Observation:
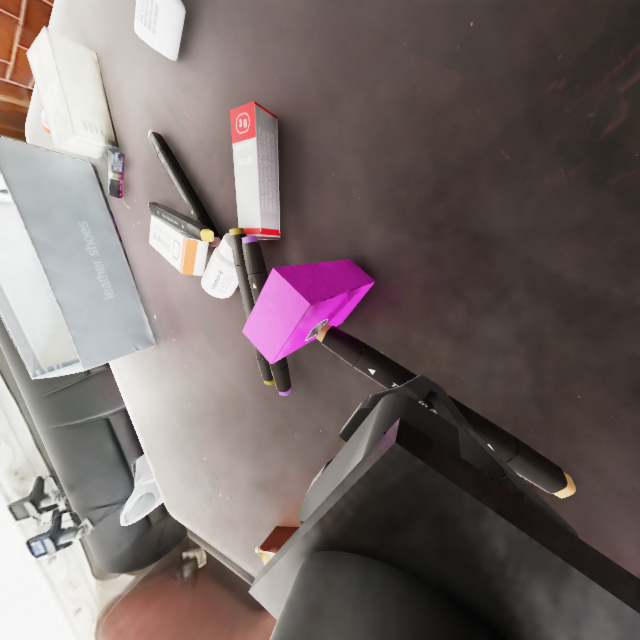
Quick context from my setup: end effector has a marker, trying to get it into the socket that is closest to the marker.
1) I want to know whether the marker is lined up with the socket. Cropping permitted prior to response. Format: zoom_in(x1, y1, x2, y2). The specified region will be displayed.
zoom_in(300, 290, 400, 390)
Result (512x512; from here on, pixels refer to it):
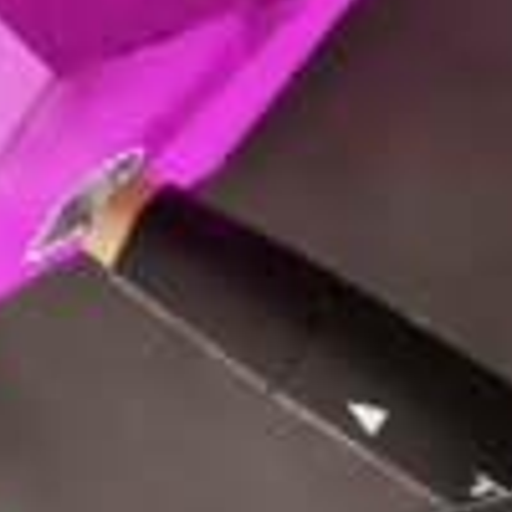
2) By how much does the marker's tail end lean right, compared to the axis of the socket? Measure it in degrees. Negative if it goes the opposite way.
12
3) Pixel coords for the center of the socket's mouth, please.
(85, 204)
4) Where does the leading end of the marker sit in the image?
(106, 205)
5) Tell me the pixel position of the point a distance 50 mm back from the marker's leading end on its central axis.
(453, 428)
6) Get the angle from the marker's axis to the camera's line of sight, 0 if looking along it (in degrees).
78°
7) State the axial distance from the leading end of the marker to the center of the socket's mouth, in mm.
1.8 mm
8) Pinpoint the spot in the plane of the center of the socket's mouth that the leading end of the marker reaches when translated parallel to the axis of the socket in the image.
(96, 196)
